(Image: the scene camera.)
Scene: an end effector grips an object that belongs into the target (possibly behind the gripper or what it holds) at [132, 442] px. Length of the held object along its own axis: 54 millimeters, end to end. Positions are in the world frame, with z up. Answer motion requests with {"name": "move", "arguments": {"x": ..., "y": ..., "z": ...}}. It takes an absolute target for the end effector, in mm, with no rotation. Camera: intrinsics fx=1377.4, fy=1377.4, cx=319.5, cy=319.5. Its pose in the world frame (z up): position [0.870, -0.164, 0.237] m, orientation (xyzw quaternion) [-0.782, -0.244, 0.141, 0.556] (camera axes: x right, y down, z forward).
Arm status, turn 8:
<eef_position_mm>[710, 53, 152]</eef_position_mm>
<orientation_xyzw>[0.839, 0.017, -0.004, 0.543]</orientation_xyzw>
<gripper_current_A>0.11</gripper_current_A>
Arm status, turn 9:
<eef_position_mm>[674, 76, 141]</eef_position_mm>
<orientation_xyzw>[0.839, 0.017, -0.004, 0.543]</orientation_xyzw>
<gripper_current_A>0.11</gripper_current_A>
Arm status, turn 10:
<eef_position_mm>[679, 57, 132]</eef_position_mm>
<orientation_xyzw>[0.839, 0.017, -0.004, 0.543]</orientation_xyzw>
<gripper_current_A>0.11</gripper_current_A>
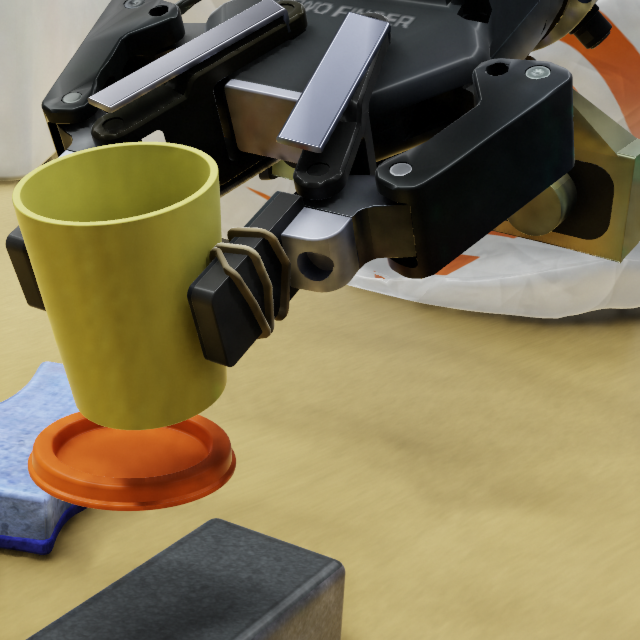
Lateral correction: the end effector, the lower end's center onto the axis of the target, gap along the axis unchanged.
{"name": "move", "arguments": {"x": 667, "y": 65, "z": 132}}
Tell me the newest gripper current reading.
0.11 A
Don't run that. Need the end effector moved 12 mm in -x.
{"name": "move", "arguments": {"x": 667, "y": 57, "z": 132}}
